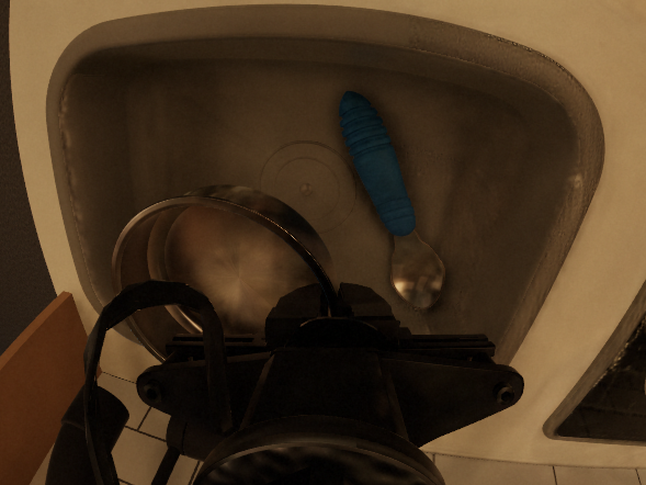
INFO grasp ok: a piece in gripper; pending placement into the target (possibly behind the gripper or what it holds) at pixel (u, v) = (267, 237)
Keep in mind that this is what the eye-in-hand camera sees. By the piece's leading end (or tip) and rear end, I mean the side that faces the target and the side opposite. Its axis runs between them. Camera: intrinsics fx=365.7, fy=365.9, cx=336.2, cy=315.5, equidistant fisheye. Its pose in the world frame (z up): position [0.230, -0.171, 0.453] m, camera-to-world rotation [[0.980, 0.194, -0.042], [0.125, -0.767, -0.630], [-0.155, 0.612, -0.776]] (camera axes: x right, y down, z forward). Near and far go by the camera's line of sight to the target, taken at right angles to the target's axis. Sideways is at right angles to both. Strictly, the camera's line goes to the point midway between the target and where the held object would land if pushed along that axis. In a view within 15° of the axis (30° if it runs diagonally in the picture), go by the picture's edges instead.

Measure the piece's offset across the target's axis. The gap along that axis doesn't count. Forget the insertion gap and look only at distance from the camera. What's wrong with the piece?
Too far from the camera.
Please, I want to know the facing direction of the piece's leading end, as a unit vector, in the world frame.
[-0.02, 0.01, -1.00]
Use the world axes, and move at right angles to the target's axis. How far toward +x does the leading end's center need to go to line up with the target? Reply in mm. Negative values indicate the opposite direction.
12.0
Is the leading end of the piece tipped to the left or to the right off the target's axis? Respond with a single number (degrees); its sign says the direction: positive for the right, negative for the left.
-1
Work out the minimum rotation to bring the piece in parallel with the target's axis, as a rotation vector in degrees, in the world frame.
[-1, -1, 0]
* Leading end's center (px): [239, 276]
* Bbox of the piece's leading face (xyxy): [158, 185, 334, 346]
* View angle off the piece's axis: 40 degrees
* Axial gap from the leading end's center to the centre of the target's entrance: 1.3 mm
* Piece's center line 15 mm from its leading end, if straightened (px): [226, 295]
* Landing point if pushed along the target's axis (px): [241, 274]
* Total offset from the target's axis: 23.9 mm
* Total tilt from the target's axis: 1 degree
